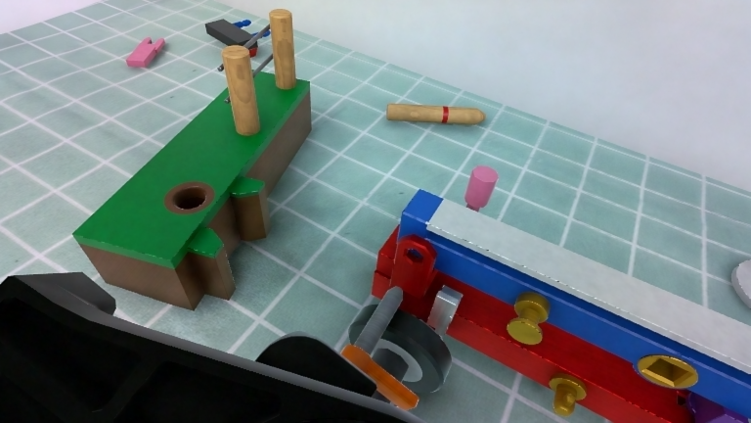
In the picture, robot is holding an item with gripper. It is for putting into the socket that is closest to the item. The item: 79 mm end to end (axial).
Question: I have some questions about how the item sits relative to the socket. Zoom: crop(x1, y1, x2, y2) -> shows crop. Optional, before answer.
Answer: crop(340, 230, 460, 350)
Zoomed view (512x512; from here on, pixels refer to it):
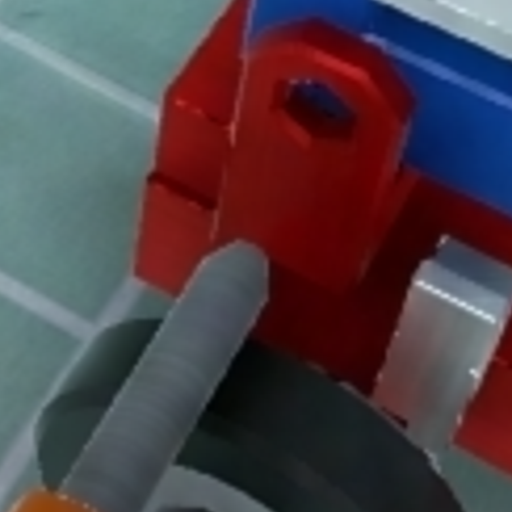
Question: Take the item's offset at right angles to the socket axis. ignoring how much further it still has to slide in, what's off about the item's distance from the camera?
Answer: it's too far
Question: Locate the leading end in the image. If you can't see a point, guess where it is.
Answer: (250, 254)
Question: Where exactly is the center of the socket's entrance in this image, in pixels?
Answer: (315, 116)
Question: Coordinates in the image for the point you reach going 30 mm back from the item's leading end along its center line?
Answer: (116, 474)
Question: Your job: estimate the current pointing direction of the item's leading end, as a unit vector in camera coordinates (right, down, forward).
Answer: [0.47, -0.59, 0.66]
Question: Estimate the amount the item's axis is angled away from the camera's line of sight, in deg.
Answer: 56 deg
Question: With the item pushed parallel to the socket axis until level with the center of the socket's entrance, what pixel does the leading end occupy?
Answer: (301, 171)
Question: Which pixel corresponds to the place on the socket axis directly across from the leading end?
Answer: (262, 200)
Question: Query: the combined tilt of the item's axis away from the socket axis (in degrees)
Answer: 1 deg
